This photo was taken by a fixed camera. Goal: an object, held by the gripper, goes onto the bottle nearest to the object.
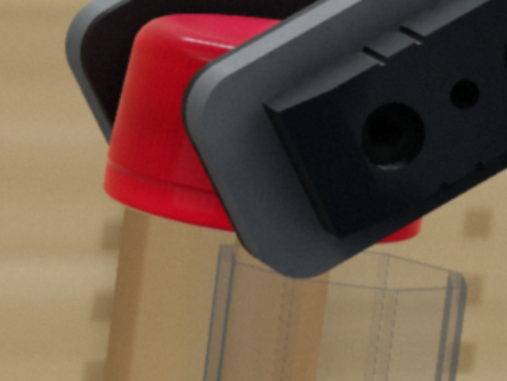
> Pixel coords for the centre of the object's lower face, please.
[261, 212]

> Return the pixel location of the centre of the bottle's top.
[342, 266]

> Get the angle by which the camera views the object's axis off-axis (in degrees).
81°

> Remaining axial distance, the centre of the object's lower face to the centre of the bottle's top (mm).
4.8 mm

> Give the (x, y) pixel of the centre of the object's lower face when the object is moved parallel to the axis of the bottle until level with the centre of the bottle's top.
[255, 259]

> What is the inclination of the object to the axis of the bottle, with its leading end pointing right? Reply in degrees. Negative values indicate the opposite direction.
-1

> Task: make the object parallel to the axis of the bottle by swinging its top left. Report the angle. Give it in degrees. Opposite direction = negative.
1

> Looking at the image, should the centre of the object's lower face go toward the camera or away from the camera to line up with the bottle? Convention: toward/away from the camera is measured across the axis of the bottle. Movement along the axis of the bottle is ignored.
away

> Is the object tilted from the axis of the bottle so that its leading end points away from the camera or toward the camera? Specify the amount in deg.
away, 1°

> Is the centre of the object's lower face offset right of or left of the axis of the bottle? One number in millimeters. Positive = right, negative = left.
-8.6
